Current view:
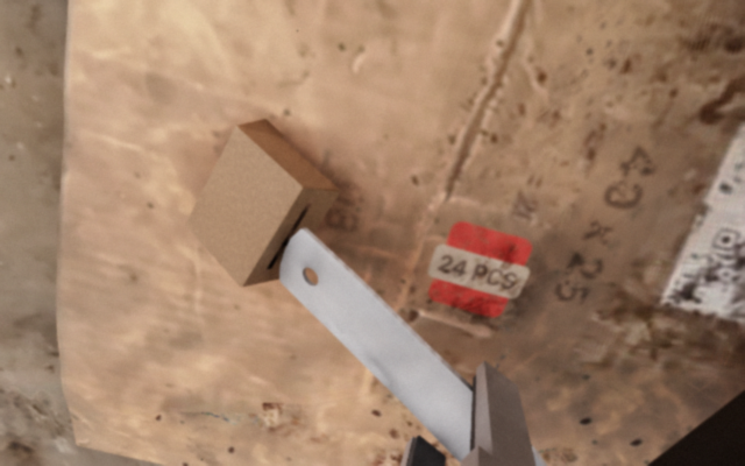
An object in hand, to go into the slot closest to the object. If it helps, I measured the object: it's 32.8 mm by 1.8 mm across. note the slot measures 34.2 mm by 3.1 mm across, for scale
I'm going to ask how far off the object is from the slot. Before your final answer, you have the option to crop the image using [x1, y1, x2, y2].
[140, 86, 520, 466]
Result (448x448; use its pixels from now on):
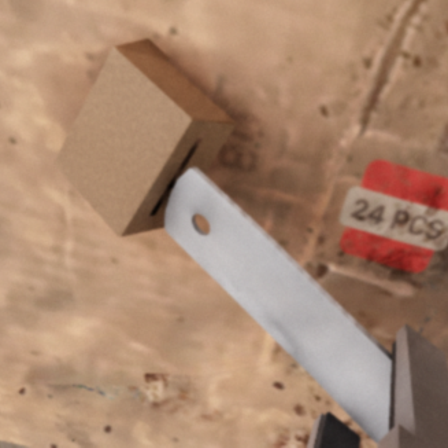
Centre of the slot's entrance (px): (175, 178)
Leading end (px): (172, 192)
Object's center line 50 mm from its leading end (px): (279, 298)
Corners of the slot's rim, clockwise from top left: (197, 138), (203, 138), (154, 215), (148, 216)
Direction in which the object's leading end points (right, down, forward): [-0.72, -0.65, 0.24]
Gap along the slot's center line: 3.2 mm
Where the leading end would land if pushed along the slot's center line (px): (166, 186)
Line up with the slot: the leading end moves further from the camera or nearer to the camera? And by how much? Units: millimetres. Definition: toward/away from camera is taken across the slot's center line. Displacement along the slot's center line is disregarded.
Nearer, 0.1 mm
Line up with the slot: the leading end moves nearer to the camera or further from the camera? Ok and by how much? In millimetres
Nearer, 0.1 mm
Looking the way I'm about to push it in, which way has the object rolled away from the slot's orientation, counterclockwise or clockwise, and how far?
Counterclockwise, 20°.
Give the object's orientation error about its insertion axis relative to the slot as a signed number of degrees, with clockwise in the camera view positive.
-20°
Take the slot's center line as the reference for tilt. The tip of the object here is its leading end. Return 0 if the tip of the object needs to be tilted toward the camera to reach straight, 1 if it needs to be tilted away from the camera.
1
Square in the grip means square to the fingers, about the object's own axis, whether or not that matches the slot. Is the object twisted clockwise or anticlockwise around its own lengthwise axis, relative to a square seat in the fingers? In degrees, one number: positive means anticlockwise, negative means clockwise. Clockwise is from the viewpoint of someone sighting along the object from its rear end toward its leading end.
20
